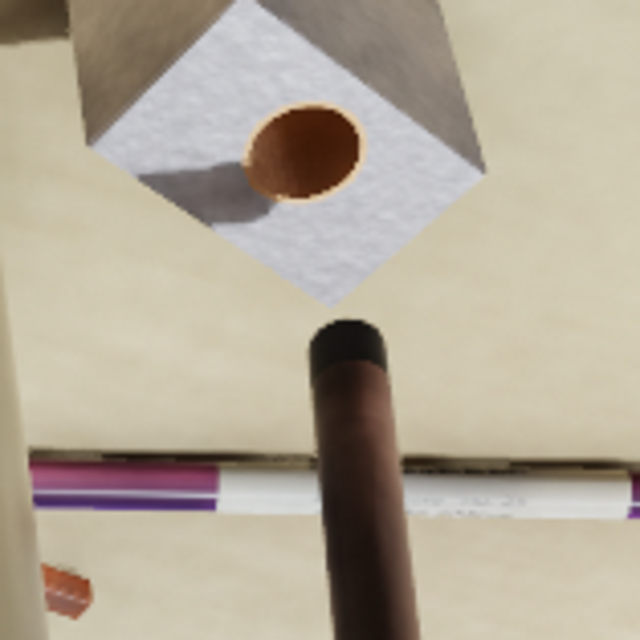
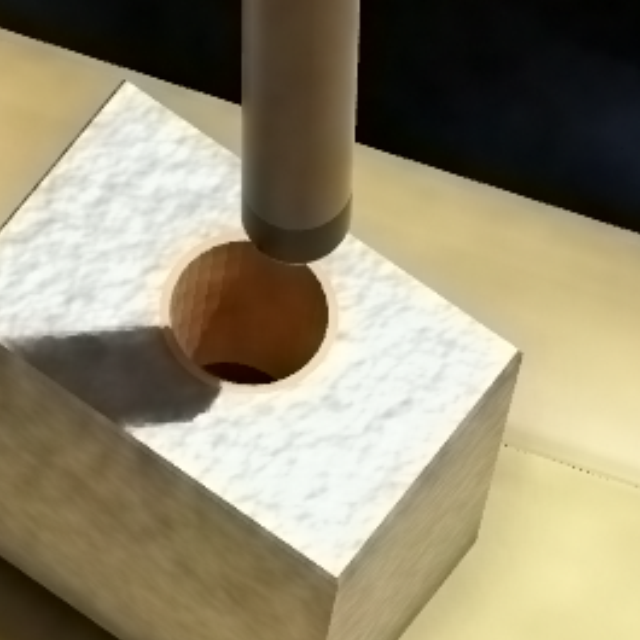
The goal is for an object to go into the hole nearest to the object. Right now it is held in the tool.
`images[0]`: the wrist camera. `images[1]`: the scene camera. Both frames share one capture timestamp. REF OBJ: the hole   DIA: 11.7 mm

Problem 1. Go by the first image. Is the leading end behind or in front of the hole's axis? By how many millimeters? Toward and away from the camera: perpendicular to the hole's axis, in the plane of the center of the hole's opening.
4.4 mm behind

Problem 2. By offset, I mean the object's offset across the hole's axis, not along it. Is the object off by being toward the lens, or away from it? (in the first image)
Away from the lens, 4.4 mm.

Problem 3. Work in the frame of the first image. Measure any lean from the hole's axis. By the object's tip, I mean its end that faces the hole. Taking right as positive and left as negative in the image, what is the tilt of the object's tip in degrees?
4°

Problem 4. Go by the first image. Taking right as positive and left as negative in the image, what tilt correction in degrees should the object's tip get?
-4°
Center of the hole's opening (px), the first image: (305, 153)
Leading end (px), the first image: (345, 342)
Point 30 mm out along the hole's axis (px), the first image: (346, 347)
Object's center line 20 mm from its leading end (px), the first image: (360, 486)
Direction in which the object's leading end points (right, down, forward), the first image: [-0.01, -0.81, 0.58]
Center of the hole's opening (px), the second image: (249, 312)
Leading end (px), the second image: (296, 219)
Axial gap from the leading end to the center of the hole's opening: 24.6 mm
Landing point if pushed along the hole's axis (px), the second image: (269, 364)
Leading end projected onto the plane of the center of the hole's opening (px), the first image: (312, 186)

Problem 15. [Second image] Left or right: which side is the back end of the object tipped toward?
Left

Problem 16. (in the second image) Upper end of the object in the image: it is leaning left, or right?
left
